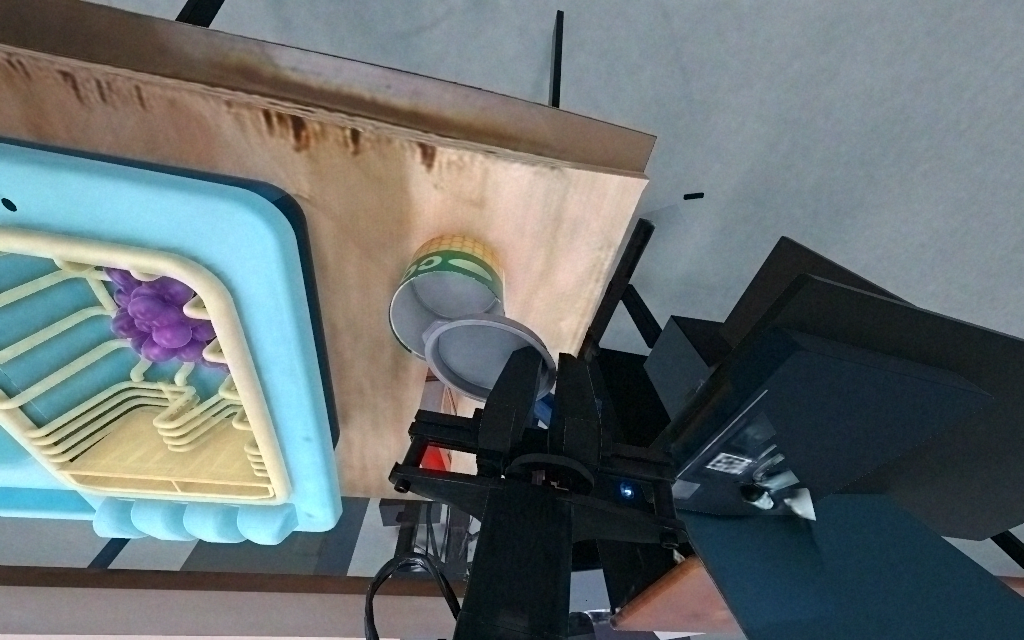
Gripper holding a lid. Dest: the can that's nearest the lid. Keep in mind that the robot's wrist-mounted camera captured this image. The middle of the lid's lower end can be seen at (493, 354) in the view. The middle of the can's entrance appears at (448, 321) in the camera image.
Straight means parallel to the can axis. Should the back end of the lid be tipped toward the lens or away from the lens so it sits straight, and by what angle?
Toward the lens, 12°

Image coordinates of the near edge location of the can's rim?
(451, 272)

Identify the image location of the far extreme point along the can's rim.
(445, 362)

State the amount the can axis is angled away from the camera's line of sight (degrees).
36°

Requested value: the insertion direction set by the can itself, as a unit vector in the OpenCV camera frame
[-0.03, -0.58, 0.82]

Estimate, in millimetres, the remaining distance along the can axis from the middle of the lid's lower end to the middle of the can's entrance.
29.1 mm

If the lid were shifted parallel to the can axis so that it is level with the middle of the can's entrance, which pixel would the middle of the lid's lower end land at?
(494, 320)

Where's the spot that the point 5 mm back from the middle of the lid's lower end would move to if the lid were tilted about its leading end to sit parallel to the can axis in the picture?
(493, 361)
